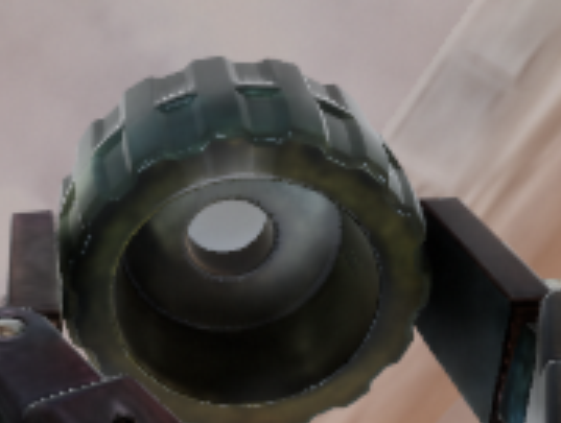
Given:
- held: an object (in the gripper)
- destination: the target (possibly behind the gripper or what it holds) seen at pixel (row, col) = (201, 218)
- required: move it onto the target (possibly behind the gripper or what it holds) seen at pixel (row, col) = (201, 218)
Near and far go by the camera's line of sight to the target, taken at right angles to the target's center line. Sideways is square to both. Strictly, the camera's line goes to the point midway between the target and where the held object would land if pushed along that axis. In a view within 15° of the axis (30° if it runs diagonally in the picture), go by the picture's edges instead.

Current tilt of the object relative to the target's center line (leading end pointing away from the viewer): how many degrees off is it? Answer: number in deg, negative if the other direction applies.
-5
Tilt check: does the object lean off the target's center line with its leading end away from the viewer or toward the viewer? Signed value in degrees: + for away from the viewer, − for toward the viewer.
-5
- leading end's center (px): (224, 213)
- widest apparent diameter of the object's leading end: 337 px
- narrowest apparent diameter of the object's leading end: 293 px
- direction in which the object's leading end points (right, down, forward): [0.06, -0.47, 0.88]
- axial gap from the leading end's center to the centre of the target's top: 6.6 mm
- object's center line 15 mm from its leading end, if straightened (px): (235, 245)
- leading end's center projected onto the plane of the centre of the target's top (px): (219, 200)
